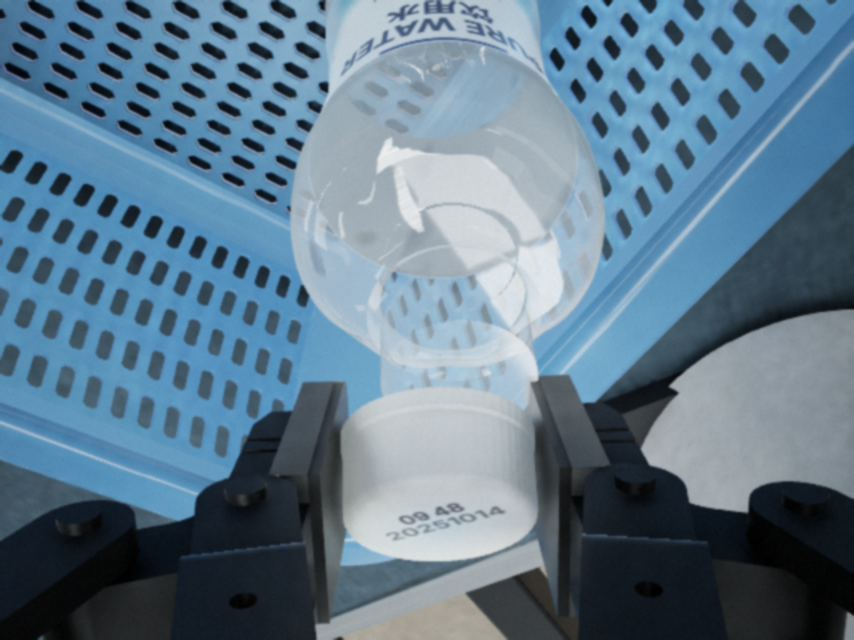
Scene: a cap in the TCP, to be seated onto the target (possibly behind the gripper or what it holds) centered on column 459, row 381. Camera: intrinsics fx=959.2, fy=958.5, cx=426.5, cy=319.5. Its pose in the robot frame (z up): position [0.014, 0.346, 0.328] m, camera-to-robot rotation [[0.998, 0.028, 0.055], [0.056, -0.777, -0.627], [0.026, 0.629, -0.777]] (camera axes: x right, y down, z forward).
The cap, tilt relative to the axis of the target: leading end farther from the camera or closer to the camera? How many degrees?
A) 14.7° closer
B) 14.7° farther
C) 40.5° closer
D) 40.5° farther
A
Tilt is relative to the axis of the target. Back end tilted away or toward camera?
away
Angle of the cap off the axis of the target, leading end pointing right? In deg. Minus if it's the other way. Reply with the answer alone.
0.6
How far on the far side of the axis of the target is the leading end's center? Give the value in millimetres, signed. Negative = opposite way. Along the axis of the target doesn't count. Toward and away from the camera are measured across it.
6.4
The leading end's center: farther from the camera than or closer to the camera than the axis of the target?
farther
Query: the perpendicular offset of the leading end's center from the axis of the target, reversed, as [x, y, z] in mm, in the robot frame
[3.2, 6.8, 0.0]
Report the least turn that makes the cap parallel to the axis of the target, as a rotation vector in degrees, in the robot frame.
[-15, -1, 0]
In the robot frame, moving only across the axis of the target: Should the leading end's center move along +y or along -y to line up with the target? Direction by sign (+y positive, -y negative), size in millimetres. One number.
6.8
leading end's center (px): x=437, y=437
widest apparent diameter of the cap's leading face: 195 px
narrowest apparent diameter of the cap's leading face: 96 px
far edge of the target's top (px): x=462, y=437
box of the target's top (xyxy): [380, 320, 537, 436]
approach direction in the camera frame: [-0.03, -0.63, 0.78]
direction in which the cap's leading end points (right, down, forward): [-0.03, -0.81, 0.59]
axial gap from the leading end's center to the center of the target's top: 5.7 mm
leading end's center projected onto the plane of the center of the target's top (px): x=436, y=411
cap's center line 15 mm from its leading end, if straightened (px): x=440, y=512
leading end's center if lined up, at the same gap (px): x=461, y=406
